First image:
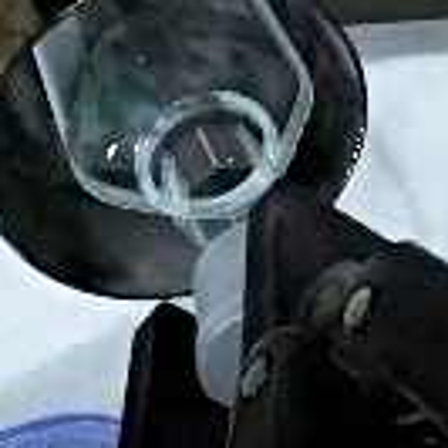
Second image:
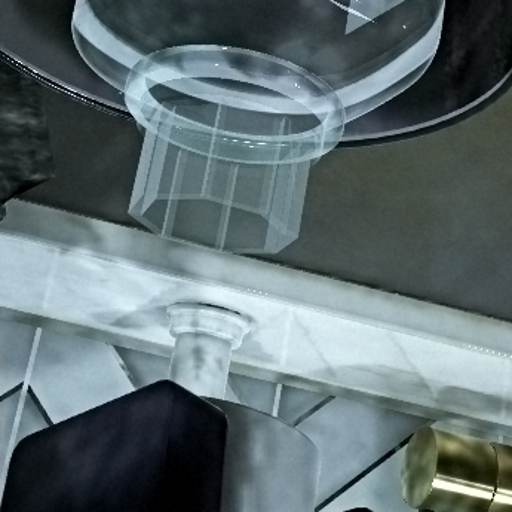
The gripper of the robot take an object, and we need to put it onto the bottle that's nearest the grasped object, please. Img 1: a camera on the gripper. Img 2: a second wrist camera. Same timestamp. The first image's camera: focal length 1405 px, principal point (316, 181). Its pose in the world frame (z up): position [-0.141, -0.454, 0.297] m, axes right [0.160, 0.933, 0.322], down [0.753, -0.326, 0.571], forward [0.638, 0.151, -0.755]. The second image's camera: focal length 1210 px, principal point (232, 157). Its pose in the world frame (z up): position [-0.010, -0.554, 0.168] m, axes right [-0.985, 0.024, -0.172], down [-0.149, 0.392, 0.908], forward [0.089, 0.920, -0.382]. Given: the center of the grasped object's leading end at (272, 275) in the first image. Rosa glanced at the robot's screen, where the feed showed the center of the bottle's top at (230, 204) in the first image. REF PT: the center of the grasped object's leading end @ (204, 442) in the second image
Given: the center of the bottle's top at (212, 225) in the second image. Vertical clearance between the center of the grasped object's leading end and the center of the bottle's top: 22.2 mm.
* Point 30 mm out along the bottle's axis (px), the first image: (288, 327)
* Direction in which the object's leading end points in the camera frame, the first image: [-0.12, -0.61, 0.78]
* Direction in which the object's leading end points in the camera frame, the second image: [0.16, -0.81, 0.57]
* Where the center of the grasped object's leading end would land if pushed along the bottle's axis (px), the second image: (242, 232)
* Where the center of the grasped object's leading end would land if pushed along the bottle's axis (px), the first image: (230, 188)
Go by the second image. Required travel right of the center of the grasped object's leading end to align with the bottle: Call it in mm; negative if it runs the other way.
-3.3
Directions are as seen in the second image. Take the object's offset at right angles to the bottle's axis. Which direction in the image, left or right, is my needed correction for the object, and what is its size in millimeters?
Left, 3.3 mm
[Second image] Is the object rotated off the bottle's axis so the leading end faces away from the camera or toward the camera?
Away
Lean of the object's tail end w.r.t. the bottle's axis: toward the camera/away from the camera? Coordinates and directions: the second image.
Toward
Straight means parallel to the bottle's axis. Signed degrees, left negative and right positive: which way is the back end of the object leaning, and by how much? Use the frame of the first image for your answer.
-12°
